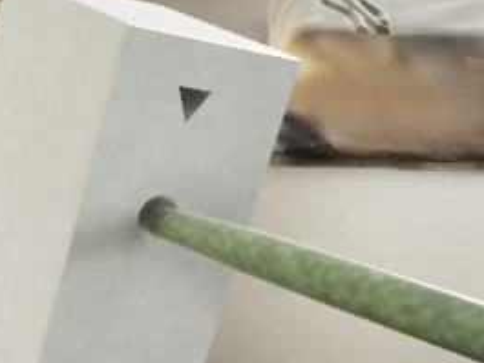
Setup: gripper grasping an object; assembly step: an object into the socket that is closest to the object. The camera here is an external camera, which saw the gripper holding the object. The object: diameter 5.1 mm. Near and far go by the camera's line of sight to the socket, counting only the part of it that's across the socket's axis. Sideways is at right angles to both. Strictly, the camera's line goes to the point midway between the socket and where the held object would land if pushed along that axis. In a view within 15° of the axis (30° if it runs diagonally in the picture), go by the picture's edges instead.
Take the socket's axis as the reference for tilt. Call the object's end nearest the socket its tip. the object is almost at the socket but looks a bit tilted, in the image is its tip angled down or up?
its tip is angled down.
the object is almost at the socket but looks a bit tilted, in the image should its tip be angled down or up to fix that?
its tip should be angled up.
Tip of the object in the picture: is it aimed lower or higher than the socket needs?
lower
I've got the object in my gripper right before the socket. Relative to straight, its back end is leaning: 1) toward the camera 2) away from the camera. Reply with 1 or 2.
1
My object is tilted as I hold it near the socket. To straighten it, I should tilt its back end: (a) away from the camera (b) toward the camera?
a
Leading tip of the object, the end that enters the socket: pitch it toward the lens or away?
Toward the lens
